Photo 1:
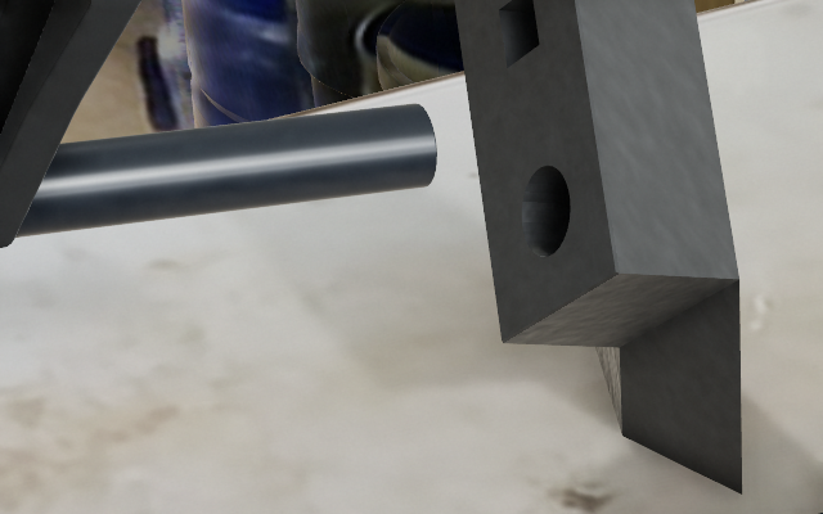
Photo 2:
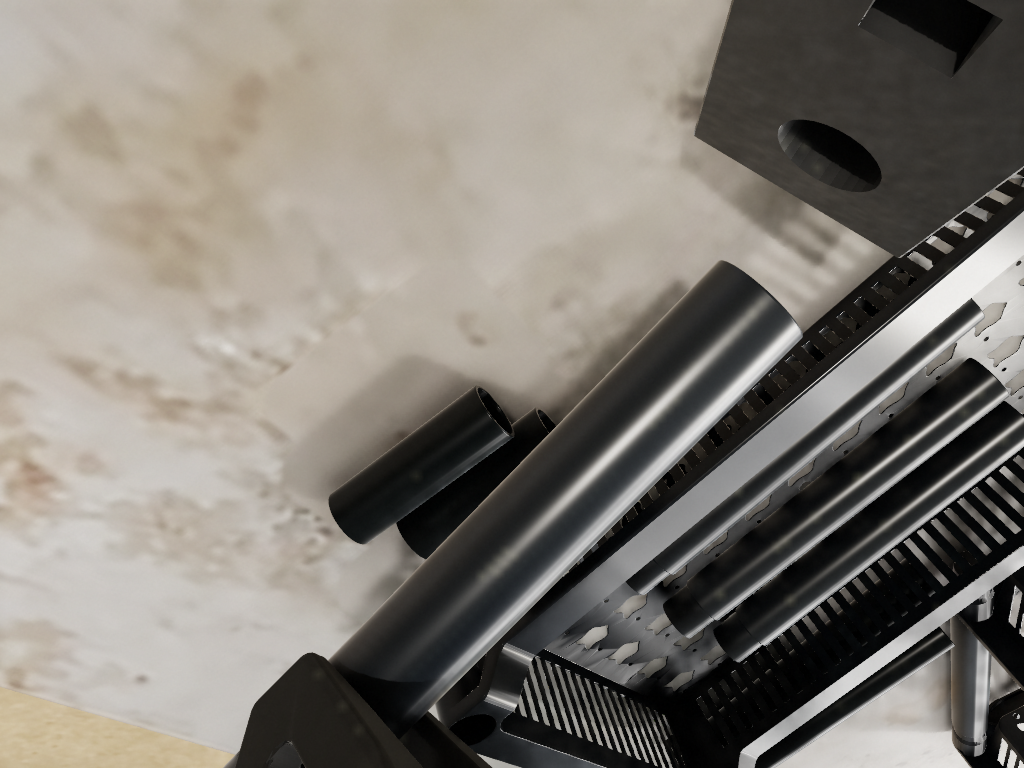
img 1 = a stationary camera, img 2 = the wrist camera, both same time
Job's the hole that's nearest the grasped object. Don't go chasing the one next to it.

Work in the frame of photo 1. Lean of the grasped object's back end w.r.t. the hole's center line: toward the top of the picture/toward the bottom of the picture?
Down
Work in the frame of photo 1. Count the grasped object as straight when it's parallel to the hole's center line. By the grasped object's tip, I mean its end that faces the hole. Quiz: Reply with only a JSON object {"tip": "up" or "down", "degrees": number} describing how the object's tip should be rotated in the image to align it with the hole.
{"tip": "down", "degrees": 10}
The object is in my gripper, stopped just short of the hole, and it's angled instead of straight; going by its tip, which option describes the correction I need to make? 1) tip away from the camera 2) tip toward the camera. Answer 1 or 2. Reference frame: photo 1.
1
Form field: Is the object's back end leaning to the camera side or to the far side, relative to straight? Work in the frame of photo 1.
The back end leans 7° to the far side.
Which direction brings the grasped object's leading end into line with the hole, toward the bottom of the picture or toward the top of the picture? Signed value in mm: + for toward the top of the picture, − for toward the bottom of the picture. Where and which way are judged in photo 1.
-12.0
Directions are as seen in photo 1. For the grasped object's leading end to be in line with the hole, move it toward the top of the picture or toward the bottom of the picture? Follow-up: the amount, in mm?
Down, 12.0 mm
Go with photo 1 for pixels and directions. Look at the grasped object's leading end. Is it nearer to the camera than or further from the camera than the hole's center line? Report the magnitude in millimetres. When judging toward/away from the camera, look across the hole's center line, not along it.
Further, 1.3 mm
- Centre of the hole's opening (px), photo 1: (545, 211)
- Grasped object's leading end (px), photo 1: (420, 145)
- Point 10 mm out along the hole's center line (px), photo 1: (504, 208)
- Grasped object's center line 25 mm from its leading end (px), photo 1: (307, 158)
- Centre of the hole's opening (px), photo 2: (828, 157)
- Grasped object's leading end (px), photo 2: (760, 298)
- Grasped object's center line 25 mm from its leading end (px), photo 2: (645, 413)
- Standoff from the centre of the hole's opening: 30.3 mm
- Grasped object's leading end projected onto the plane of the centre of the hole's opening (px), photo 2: (867, 138)
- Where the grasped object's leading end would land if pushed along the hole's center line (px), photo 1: (546, 153)
